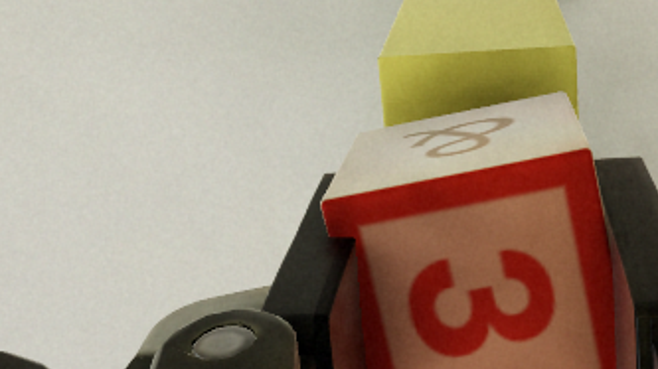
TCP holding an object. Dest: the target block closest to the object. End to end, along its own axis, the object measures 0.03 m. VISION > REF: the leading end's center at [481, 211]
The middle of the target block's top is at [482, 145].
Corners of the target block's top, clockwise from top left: [375, 56], [577, 44], [583, 229], [393, 239]
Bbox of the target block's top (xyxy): [375, 44, 583, 239]
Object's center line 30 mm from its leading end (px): [482, 302]
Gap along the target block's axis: 6.1 mm
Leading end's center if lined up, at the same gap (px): [482, 160]
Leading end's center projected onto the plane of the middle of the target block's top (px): [481, 194]
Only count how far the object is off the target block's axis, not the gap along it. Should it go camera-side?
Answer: Yes.
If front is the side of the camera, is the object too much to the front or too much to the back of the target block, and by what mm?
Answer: Too much to the back, 7.8 mm.
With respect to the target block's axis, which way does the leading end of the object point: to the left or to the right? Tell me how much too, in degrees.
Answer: 0°
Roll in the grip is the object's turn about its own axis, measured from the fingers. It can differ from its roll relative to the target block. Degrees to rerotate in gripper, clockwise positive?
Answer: +8°
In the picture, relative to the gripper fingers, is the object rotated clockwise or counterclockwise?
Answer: It's rotated counterclockwise.
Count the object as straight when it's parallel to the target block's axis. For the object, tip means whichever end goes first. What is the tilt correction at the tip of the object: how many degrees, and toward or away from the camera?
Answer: 5° toward the camera
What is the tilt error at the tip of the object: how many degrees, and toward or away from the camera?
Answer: 5° away from the camera
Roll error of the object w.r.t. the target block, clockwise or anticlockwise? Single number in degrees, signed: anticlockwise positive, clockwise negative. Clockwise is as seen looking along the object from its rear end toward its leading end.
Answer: 8
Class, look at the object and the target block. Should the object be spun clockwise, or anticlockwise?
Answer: clockwise
